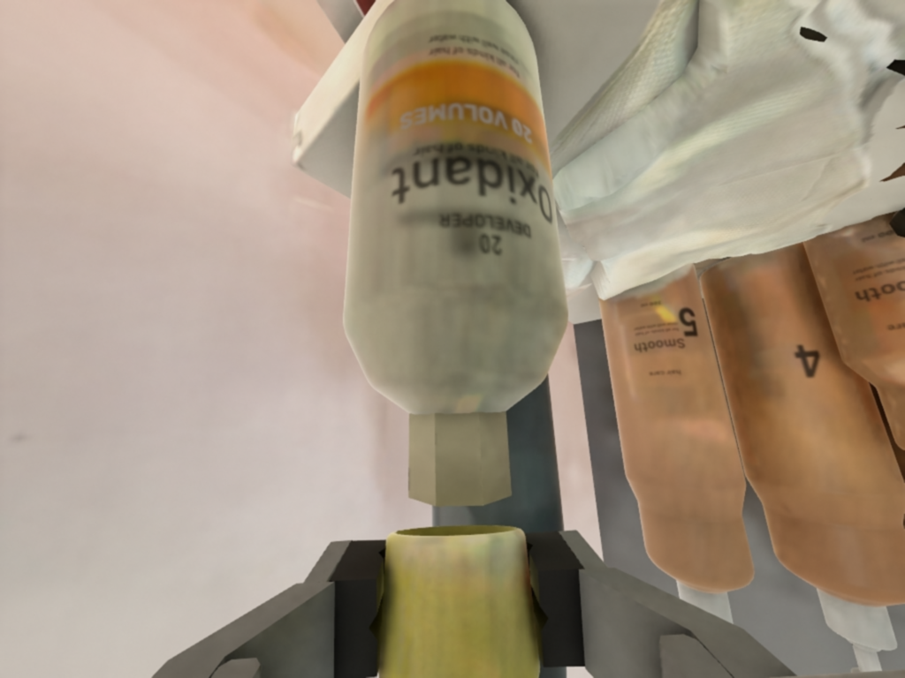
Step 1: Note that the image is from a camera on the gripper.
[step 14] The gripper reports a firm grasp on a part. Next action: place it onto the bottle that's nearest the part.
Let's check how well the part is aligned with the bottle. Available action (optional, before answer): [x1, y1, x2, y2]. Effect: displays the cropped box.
[270, 398, 550, 678]
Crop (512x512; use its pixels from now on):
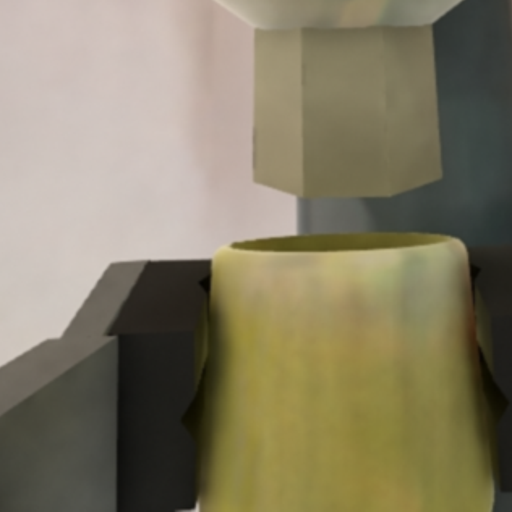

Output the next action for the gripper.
Tilt the part's tail end 15.2° further from the camera, pivoting on its leading end. Move the part 1.5 mm to the right and 5.4 mm further from the camera. Then guide it straight on.
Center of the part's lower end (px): [339, 240]
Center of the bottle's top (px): [347, 170]
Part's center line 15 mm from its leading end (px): [343, 384]
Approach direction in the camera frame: [-0.03, -0.97, 0.23]
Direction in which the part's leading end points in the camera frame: [-0.03, -0.88, 0.48]
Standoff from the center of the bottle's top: 7.5 mm
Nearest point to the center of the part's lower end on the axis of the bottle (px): [349, 226]
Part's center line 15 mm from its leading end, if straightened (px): [343, 369]
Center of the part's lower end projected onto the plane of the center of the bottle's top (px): [337, 180]
